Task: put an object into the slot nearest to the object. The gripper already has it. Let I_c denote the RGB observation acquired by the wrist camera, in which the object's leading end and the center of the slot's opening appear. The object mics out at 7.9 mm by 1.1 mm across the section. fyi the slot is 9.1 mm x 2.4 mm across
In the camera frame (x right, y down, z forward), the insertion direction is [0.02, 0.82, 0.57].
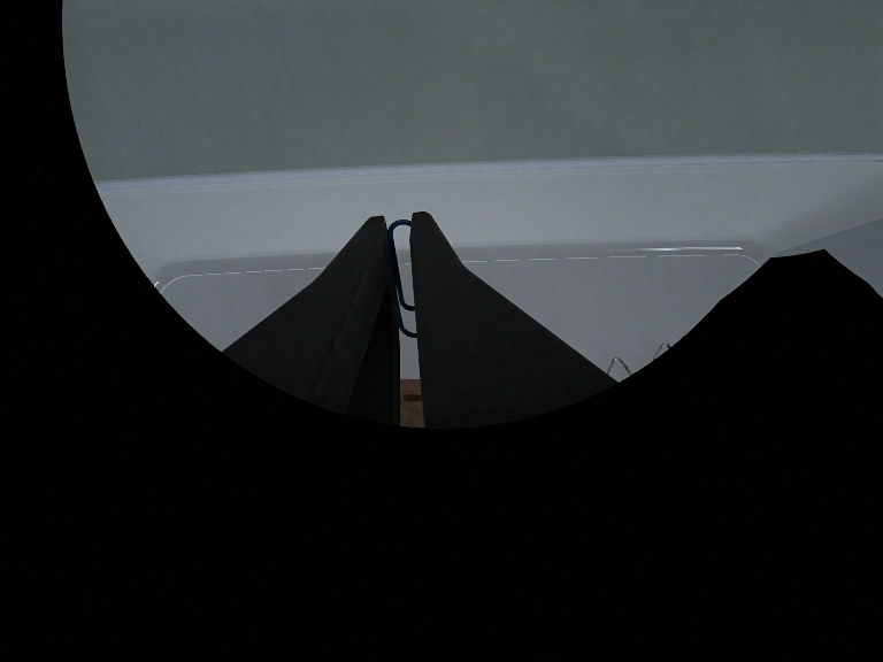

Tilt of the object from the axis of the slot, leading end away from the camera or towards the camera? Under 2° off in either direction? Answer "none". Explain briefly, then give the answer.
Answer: If it were straight, the object would be seen about 55° from end-on
It's seen about 54° from end-on
Its rear end leans 55 - 54 = 1° towards the camera, so its leading end points away from the camera
So: none
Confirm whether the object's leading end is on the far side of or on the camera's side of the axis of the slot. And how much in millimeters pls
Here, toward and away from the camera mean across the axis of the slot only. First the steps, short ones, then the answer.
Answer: Leading end at (418, 337), slot at (423, 398)
Gap along the axis ≈ 16.6 mm
Pushed straight in, it lands at (420, 397)
Its miss has a component of 1.1 px away from the camera
Scale that way ≈ 2.84 px/mm
Offset = 1.1 / 2.84 = 0.4 mm
So: 0.4 mm to the far side
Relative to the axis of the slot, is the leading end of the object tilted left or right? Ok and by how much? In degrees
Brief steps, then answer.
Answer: Leading end at (418, 337)
20 mm back along its center line: (404, 256)
If it were straight, that would be at (414, 254)
The difference has a component of 9.5 px left
At about 5.07 px/mm, that's 9.5 / 5.07 = 1.9 mm
Its rear end leans asin(1.9 / 20) = 5° that way, so its leading end points right
So: 5° right
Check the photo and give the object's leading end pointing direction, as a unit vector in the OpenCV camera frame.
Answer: [0.11, 0.81, 0.58]
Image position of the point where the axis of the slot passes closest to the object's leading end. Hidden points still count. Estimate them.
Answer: (420, 338)
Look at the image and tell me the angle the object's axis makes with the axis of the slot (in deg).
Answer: 5
